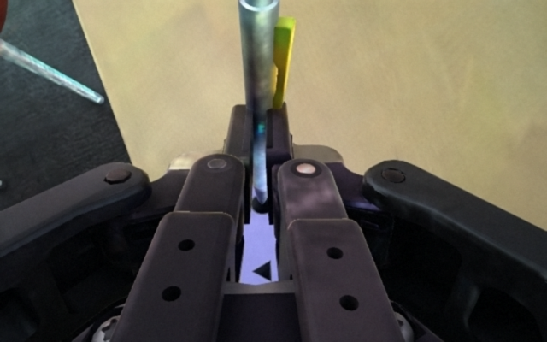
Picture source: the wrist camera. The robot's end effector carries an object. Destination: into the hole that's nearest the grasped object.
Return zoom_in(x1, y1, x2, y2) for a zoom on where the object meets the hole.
zoom_in(210, 150, 310, 250)
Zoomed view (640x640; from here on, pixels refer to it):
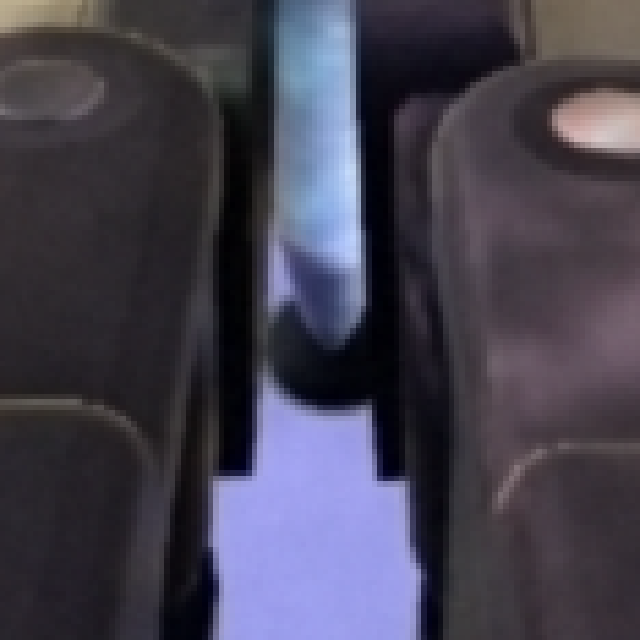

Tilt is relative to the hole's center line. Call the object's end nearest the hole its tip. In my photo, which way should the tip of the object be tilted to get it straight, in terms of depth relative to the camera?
Toward the camera

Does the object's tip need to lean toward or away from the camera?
It needs to lean toward the camera.

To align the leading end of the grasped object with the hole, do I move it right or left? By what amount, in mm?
right, 0.3 mm

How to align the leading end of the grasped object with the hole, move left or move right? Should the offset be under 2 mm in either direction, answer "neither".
neither

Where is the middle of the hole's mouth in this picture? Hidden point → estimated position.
(335, 347)

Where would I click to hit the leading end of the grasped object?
(332, 347)

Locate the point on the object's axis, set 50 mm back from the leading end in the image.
(330, 71)

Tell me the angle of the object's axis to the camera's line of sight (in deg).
20.0°

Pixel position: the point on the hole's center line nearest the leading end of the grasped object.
(335, 341)

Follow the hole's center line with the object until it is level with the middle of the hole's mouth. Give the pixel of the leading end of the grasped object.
(331, 353)

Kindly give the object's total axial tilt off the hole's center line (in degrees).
8.1°
